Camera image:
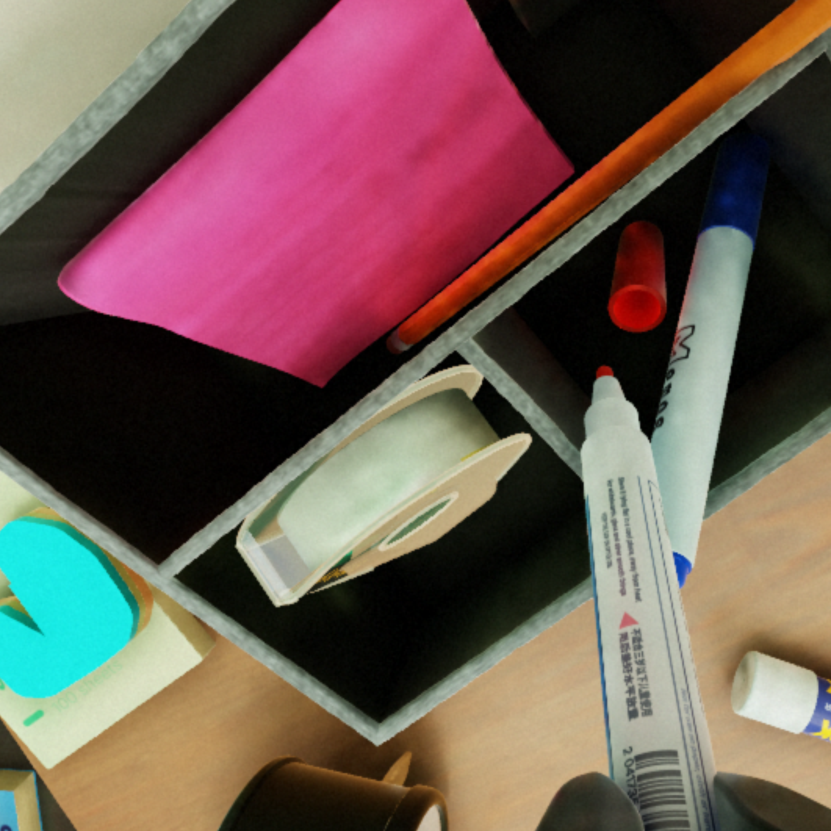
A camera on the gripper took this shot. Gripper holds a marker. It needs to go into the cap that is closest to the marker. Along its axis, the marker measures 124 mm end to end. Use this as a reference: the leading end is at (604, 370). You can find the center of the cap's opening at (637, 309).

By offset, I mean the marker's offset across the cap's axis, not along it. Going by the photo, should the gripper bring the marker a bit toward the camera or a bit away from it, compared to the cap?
A bit away from the camera, 2 mm.
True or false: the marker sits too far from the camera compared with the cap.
False
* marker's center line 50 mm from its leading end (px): (625, 520)
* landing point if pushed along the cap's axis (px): (610, 300)
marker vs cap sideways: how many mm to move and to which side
7 mm, right
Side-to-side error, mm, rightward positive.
-7 mm
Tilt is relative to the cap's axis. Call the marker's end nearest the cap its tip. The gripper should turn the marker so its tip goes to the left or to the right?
So the tip goes to the right.
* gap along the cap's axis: 29 mm
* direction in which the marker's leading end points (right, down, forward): [0.02, -0.65, 0.76]
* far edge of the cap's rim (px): (635, 328)
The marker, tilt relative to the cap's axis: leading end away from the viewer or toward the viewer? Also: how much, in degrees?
away, 2°
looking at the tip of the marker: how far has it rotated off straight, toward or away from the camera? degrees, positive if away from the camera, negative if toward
+2°
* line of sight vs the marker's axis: 37°
